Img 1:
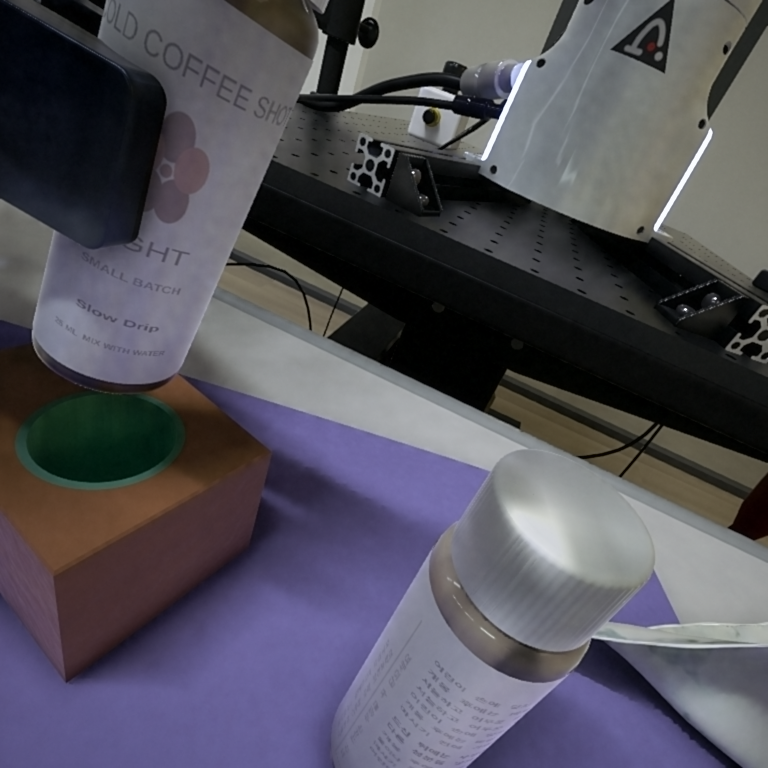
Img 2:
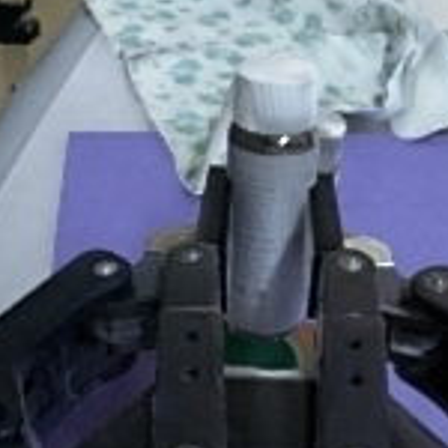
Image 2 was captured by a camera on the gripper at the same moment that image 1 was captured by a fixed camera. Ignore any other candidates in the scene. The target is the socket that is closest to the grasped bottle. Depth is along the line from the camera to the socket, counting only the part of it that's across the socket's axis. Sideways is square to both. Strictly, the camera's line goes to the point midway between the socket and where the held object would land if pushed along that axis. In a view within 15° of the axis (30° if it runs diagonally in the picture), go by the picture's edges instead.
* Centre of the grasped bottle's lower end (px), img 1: [109, 354]
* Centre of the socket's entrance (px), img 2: [256, 359]
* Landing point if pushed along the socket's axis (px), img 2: [256, 358]
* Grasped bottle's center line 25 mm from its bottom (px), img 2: [267, 248]
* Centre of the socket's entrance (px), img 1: [107, 433]
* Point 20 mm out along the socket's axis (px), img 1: [106, 353]
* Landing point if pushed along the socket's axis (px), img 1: [110, 434]

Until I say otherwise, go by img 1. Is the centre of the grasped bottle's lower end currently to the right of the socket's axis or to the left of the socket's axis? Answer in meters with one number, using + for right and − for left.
0.0006

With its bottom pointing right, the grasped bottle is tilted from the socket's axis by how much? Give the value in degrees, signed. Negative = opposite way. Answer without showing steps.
-12.8

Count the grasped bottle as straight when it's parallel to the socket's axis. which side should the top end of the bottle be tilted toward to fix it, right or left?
left
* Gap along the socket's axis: 0.0200 m
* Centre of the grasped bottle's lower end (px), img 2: [264, 319]
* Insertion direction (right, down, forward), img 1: [-0.31, 0.80, 0.52]
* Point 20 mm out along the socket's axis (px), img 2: [264, 320]
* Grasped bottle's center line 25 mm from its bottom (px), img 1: [149, 236]
